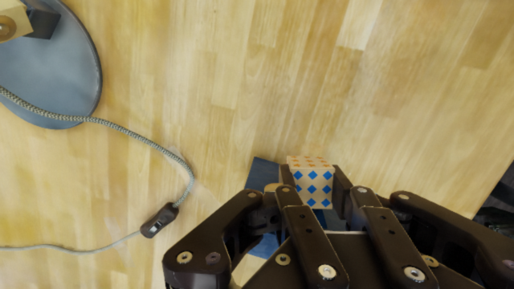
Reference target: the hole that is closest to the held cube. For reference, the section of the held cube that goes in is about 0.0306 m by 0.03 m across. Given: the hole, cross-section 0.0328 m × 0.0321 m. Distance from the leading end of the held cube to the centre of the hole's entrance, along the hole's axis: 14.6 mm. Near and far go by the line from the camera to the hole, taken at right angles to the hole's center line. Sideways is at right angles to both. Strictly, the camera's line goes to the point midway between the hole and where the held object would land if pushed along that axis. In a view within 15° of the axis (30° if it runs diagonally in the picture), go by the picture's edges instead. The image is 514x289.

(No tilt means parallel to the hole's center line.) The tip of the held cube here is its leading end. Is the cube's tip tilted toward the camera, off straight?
Yes.
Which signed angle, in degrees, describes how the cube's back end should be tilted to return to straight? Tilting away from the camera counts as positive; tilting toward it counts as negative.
-3°
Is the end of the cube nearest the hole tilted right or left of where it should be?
right
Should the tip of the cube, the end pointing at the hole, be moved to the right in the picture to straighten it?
No
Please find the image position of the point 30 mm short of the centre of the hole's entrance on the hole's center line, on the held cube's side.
[318, 179]
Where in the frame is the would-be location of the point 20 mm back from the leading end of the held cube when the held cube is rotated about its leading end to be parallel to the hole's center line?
[315, 177]
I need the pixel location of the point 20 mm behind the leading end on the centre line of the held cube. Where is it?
[308, 175]
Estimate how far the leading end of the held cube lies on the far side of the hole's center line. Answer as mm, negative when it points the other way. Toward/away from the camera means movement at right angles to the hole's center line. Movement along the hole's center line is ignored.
-10
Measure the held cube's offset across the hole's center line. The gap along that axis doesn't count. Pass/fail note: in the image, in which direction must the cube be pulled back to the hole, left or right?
Right
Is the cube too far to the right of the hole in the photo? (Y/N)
N
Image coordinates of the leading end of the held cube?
[306, 200]
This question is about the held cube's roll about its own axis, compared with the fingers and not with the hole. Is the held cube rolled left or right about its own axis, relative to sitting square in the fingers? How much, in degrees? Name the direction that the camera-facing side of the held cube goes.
right, 1 deg
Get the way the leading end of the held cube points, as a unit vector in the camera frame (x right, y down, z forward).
[-0.03, 0.98, 0.22]
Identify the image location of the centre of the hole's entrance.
[304, 210]
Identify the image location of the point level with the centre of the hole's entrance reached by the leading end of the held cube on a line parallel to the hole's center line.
[300, 215]
